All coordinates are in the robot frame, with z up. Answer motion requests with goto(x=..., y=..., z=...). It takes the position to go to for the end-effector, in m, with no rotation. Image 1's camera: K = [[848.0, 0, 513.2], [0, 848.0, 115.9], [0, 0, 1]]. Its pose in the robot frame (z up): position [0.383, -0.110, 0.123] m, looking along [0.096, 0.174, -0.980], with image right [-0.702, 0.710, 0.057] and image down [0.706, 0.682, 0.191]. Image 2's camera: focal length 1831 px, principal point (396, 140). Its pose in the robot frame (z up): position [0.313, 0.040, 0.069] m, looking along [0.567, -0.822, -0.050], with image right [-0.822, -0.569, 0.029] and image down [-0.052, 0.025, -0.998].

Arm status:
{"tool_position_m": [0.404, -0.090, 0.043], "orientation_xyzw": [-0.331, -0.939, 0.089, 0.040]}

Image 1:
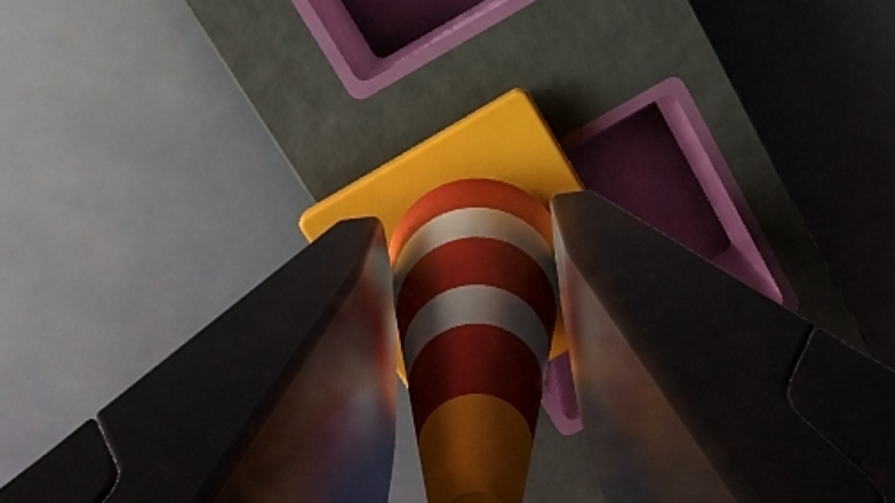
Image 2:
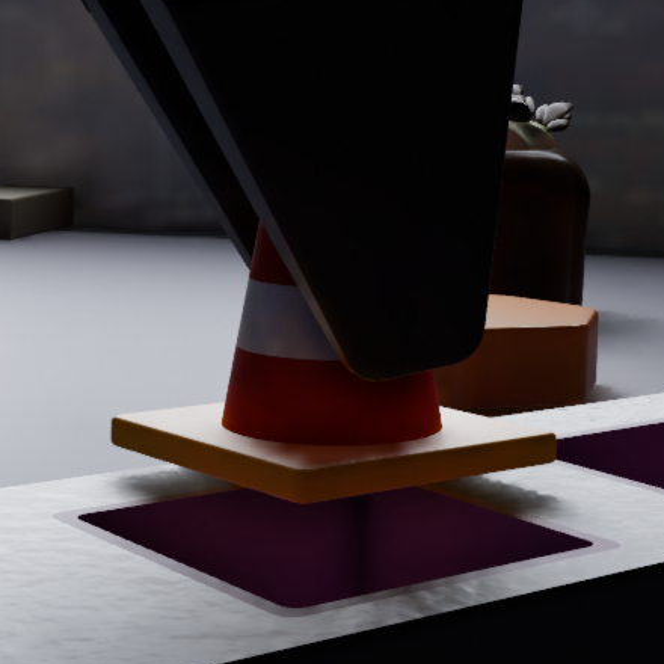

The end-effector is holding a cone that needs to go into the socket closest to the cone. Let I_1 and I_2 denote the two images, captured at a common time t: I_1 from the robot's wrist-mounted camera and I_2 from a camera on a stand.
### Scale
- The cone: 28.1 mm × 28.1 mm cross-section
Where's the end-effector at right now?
[0.404, -0.090, 0.043]
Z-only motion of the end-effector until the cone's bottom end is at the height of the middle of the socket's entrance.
goto(x=0.404, y=-0.090, z=0.041)
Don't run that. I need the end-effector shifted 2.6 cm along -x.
goto(x=0.378, y=-0.090, z=0.043)
